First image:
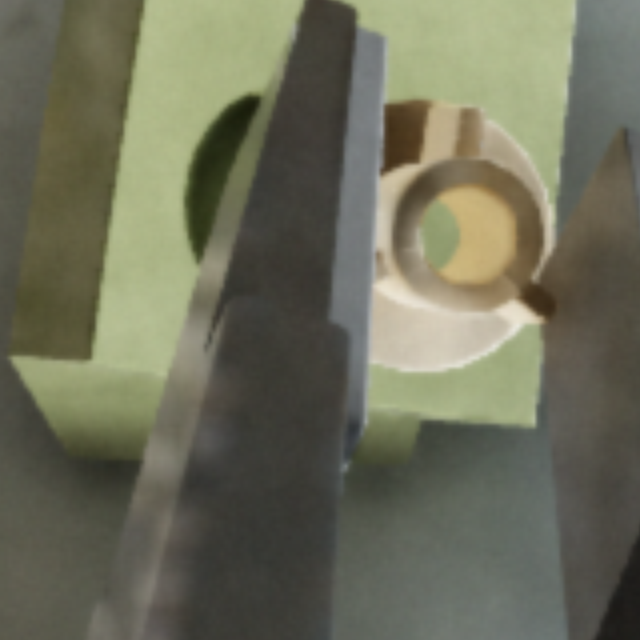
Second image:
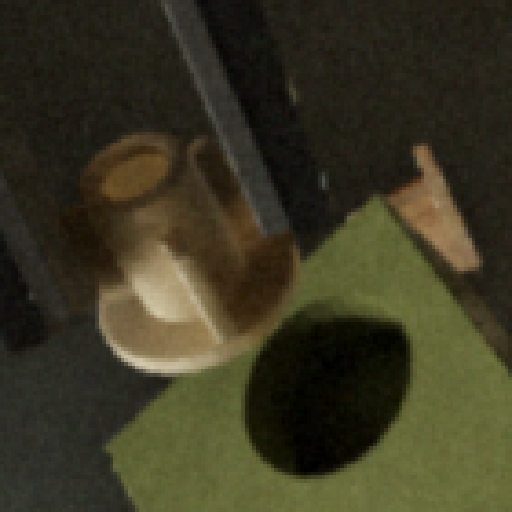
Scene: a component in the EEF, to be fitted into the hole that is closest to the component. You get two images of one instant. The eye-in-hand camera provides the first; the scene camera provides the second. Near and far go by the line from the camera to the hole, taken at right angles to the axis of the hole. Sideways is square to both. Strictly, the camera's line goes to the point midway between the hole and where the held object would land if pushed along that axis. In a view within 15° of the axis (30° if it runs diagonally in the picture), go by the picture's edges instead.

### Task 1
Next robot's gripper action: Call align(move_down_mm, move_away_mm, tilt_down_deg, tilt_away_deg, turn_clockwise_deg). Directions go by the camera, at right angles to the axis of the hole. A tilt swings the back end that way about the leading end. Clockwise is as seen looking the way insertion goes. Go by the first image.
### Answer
align(-3.6, 0.0, -1, 19, 0)
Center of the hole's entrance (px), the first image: x=299, y=208
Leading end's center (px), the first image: x=417, y=235
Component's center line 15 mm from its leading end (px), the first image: x=457, y=235
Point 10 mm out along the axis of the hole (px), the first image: x=349, y=202
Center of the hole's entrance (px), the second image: x=325, y=384
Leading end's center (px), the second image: x=203, y=295
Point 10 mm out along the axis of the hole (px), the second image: x=279, y=351
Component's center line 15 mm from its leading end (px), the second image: x=147, y=197
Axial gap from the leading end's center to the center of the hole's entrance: 21 mm
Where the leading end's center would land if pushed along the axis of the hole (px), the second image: x=308, y=371
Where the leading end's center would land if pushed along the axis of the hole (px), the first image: x=303, y=244
